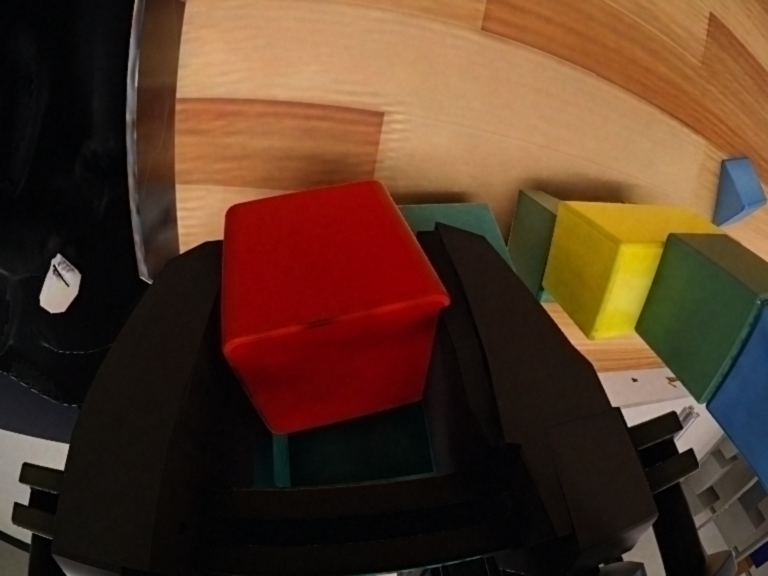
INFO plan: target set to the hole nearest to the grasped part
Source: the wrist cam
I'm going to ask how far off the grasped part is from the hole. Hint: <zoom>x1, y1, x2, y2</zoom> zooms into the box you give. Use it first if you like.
<zoom>180, 120, 540, 480</zoom>
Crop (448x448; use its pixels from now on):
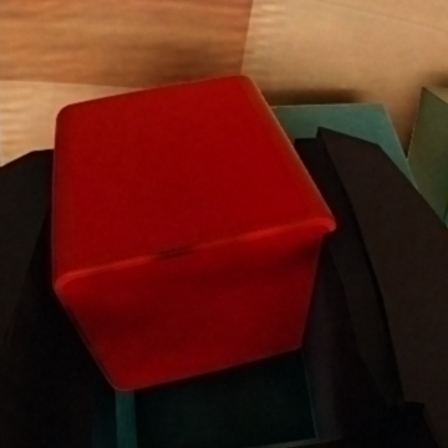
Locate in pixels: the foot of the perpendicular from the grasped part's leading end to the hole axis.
(215, 335)
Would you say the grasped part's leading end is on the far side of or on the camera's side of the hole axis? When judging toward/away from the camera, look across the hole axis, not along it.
Far side
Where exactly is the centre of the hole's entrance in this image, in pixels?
(216, 345)
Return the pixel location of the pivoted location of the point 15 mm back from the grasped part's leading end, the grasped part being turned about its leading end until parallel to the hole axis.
(184, 247)
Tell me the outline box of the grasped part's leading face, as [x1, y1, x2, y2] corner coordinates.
[97, 208, 308, 395]
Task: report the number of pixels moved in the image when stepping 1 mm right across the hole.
6.1
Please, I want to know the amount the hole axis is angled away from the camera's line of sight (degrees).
16
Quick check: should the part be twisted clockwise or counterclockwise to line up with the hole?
clockwise
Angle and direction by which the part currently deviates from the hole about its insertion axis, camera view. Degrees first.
9° counterclockwise
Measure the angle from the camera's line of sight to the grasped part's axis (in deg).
34
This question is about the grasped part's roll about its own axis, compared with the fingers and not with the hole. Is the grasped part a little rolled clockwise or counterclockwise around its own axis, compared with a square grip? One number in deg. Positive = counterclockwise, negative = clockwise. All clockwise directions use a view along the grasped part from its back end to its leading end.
10
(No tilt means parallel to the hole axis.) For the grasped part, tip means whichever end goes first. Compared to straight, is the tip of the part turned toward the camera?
Yes
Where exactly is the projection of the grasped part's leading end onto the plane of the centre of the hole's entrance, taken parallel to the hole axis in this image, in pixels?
(193, 302)
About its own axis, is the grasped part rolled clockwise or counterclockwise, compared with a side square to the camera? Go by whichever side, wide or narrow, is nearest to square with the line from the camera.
Counterclockwise
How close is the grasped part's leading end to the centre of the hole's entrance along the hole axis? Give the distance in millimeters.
5.3 mm
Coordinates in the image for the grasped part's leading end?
(191, 291)
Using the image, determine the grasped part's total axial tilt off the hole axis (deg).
12
